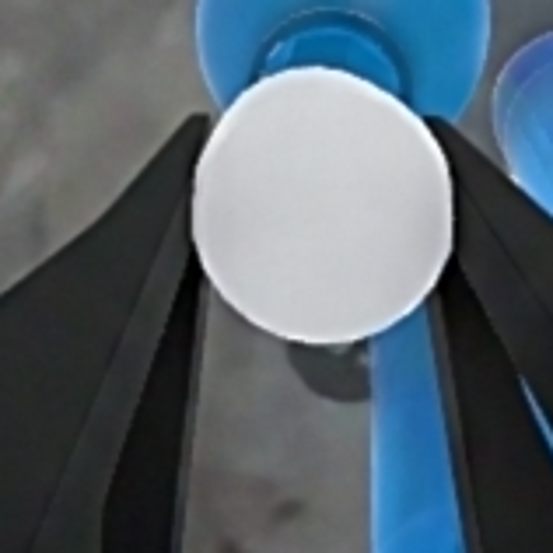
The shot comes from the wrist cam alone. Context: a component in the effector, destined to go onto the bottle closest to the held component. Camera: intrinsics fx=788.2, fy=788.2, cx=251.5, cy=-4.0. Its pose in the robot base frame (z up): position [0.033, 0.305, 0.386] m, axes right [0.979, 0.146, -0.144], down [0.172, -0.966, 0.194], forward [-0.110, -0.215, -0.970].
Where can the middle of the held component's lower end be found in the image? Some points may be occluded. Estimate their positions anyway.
(313, 174)

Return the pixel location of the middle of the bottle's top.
(322, 136)

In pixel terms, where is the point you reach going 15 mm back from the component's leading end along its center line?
(319, 196)

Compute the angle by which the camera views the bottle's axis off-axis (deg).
21

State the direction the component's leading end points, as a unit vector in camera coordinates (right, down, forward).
[0.03, 0.04, 1.00]

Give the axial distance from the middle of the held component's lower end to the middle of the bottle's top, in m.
0.0153

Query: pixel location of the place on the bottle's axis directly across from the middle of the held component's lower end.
(315, 175)

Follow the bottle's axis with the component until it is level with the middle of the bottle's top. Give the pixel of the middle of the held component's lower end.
(319, 135)

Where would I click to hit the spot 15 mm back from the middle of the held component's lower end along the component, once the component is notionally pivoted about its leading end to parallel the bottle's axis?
(305, 223)

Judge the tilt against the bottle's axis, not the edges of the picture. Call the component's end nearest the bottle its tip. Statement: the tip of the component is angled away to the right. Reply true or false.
false

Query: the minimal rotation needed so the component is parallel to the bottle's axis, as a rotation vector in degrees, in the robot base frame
[14, -4, 0]

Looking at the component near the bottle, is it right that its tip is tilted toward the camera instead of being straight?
No

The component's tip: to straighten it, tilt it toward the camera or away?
Toward, by 14°.

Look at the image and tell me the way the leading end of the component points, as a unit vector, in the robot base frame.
[-0.07, -0.25, -0.97]
